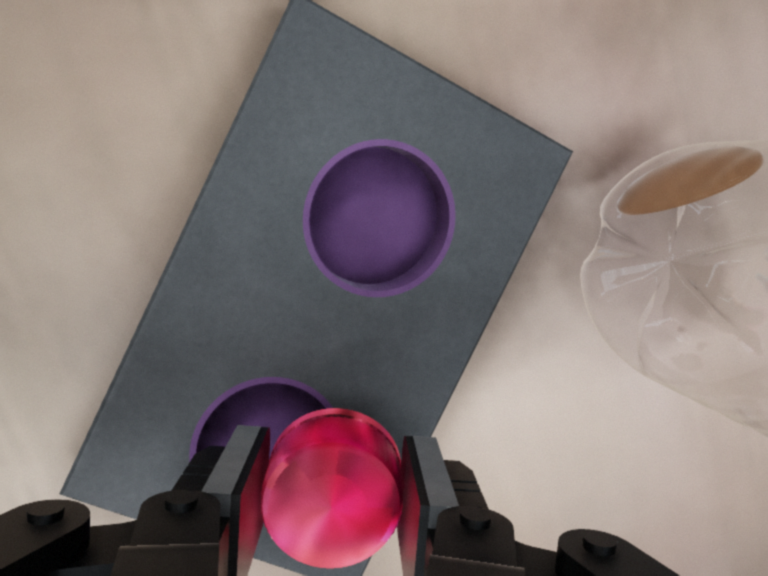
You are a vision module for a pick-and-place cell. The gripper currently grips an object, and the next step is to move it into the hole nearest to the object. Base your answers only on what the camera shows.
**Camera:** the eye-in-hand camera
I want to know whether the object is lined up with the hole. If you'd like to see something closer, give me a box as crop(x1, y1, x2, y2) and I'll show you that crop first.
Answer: crop(110, 116, 570, 576)
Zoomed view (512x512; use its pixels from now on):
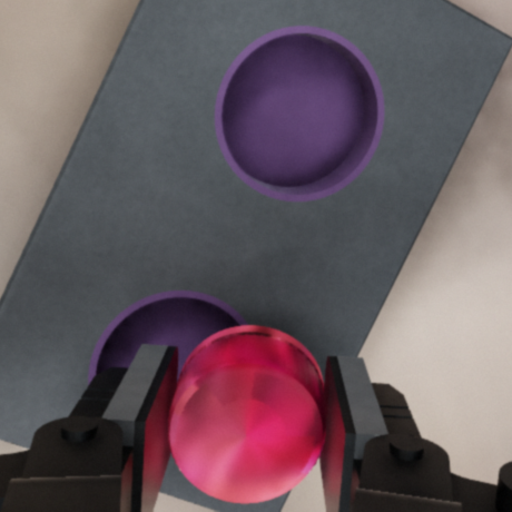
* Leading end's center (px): (250, 393)
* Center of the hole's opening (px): (176, 373)
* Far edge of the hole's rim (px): (196, 443)
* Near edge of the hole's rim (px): (155, 300)
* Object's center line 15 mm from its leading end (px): (246, 432)
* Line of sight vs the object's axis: 28 degrees
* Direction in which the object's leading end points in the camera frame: [-0.02, -0.23, 0.97]
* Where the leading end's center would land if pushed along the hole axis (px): (244, 377)
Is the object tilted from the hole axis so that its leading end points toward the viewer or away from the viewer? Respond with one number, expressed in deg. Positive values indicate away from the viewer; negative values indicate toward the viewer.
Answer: -1
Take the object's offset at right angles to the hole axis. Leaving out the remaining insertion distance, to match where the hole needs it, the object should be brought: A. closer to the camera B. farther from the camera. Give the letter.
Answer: A
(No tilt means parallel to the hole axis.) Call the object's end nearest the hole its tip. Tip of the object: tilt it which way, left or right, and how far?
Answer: 12° to the left
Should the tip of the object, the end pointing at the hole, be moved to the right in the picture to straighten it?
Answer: No
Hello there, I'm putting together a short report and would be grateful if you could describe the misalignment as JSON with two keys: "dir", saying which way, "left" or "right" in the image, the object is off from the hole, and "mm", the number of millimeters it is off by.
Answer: {"dir": "right", "mm": 13.5}
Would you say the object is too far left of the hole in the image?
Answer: No
